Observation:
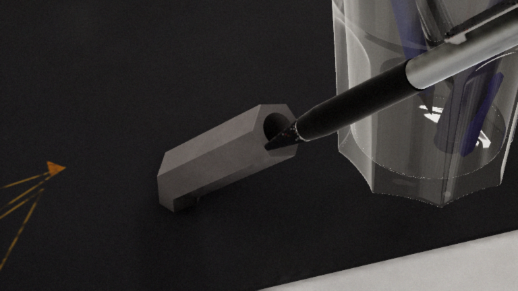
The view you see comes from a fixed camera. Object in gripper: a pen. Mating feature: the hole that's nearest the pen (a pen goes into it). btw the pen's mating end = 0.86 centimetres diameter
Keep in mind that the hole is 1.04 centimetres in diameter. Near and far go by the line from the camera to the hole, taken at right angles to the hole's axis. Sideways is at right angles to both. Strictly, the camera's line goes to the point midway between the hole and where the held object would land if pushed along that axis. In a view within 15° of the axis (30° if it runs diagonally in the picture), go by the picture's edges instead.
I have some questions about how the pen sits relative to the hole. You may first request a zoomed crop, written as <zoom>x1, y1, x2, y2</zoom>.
<zoom>220, 80, 340, 200</zoom>
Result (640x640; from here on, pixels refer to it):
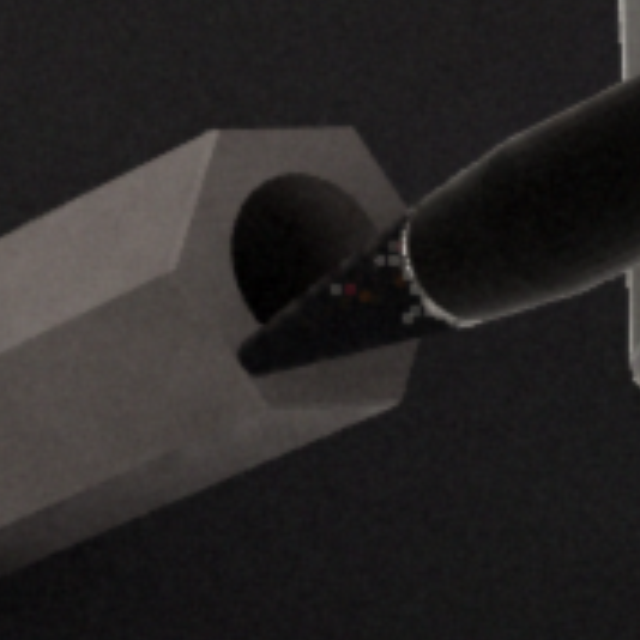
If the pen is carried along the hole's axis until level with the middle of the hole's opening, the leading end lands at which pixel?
(235, 366)
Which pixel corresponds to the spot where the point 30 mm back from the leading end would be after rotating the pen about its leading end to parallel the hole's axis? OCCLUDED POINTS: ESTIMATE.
(578, 209)
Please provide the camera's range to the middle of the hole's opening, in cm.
36.9 cm
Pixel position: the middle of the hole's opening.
(310, 264)
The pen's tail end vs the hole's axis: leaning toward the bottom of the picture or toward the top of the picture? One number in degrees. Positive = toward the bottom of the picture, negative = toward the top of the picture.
-1
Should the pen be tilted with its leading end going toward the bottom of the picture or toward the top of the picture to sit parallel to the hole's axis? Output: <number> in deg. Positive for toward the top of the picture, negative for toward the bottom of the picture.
1
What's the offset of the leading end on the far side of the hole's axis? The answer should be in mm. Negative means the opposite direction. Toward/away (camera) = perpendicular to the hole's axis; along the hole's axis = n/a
-7.6
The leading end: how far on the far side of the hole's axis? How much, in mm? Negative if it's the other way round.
-7.6
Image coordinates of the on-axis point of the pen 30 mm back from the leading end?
(574, 201)
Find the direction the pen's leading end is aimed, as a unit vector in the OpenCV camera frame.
[-0.54, 0.26, 0.80]
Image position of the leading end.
(253, 358)
